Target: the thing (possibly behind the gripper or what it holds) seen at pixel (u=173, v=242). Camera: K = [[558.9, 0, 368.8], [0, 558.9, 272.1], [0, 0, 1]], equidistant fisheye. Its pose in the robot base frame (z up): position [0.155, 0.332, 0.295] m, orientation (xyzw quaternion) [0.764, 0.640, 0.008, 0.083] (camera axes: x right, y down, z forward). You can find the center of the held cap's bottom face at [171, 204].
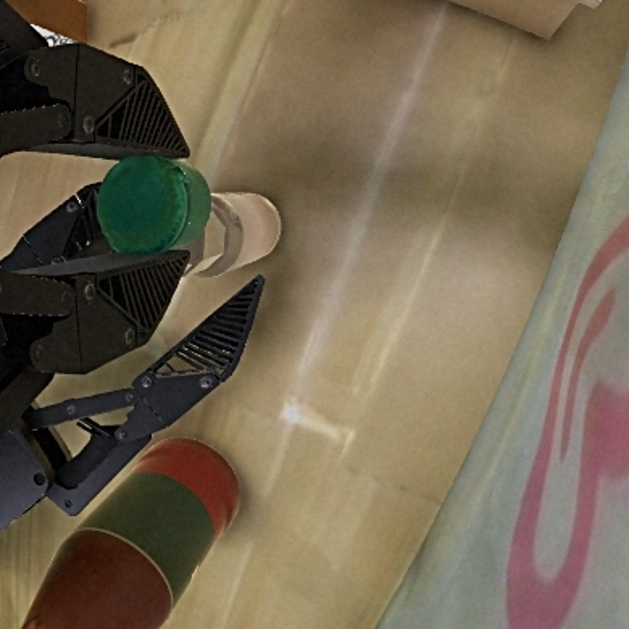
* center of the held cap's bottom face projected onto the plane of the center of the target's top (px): [177, 203]
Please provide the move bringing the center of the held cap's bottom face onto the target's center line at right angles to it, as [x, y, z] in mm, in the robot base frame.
[14.1, -4.8, 0.0]
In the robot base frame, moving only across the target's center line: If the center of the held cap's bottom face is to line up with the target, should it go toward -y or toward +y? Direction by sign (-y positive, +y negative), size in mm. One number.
5
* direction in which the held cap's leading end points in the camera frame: [0.10, -0.13, 0.99]
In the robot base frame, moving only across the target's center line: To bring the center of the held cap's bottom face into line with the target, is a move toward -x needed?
no
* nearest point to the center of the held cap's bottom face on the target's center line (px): [167, 243]
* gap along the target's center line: 5 mm
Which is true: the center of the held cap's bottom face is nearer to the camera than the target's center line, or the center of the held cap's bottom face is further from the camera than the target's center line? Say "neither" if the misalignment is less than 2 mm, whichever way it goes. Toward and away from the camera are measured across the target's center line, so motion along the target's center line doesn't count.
nearer
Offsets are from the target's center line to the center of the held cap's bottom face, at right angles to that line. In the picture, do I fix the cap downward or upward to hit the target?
Fix it downward in the picture.
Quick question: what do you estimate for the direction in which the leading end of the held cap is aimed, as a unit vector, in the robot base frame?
[0.01, 0.01, -1.00]
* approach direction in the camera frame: [0.09, -0.14, 0.99]
